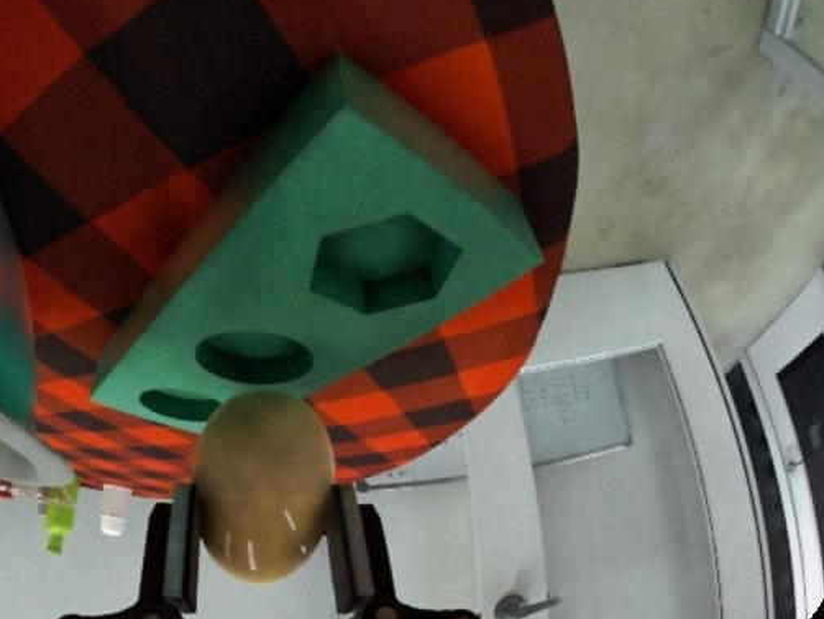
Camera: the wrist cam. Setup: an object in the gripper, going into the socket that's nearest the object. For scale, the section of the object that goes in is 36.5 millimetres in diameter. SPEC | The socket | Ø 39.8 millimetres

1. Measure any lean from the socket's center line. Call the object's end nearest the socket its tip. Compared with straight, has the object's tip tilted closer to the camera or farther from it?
Closer to the camera.

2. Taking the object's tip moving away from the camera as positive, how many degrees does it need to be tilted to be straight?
19°

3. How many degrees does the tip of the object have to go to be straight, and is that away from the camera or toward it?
19°, away from the camera

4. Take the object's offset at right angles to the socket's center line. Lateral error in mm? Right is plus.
5.6 mm
